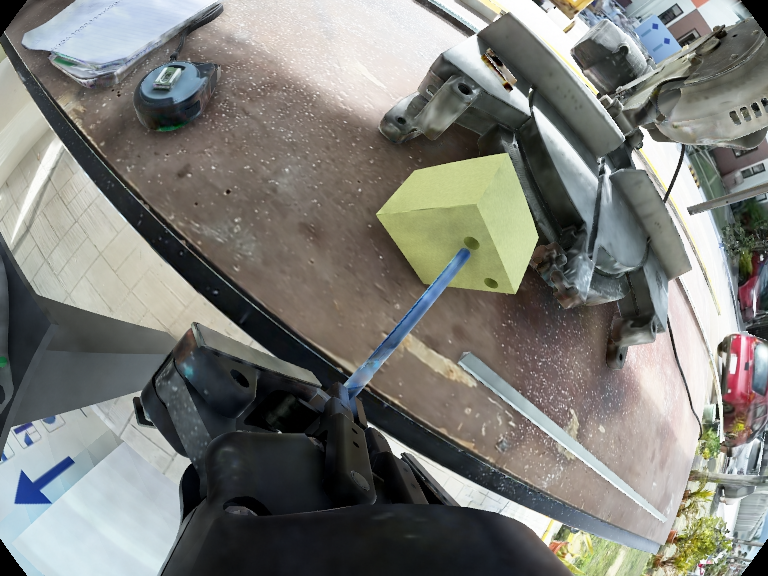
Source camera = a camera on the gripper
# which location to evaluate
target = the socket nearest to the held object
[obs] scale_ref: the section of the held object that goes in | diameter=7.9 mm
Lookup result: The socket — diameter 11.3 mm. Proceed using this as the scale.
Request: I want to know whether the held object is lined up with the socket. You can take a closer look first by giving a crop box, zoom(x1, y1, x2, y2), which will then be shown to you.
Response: zoom(400, 210, 500, 310)
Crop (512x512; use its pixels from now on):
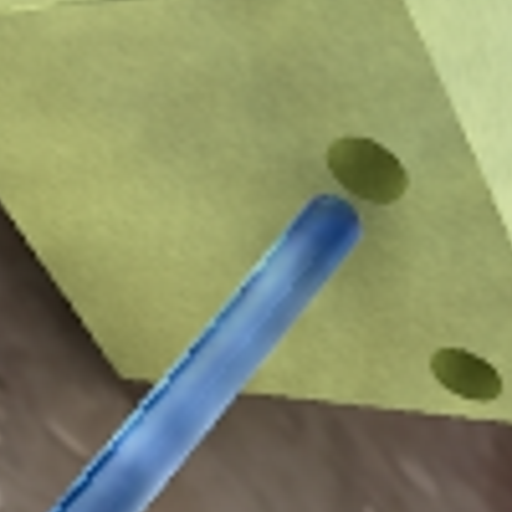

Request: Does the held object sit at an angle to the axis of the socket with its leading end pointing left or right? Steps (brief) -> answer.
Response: Leading end at [340, 212]
30 mm back along its center line: [206, 377]
If it were straight, that would be at [234, 390]
The difference has a component of 31.3 px left
At about 8.51 px/mm, that's 31.3 / 8.51 = 3.7 mm
Its tail end leans asin(3.7 / 30) = 7° that way, so its leading end points right
Answer: right

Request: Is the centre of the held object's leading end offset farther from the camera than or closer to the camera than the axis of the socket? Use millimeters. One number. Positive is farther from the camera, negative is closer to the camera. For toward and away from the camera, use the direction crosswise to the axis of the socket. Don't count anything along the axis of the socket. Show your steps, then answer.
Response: Leading end at [340, 212], socket at [366, 170]
Gap along the axis ≈ 3.2 mm
Pushed straight in, it lands at [350, 195]
Its miss has a component of 29.9 px farther from the camera
Scale that way ≈ 4.82 px/mm
Offset = 29.9 / 4.82 = 6.2 mm
Answer: 6.2

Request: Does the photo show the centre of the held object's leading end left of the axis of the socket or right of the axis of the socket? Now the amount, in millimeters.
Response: 0.2 mm left

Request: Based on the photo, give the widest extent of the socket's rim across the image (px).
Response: 90

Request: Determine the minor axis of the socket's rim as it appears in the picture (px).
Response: 55

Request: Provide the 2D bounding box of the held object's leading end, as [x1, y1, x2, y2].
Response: [314, 188, 366, 236]

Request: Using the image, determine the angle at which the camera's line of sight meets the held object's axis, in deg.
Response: 56

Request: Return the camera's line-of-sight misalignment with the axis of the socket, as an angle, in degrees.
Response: 52

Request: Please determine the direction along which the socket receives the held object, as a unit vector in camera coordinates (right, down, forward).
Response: [0.54, -0.75, 0.38]

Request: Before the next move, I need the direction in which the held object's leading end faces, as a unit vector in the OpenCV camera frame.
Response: [0.64, -0.70, 0.32]
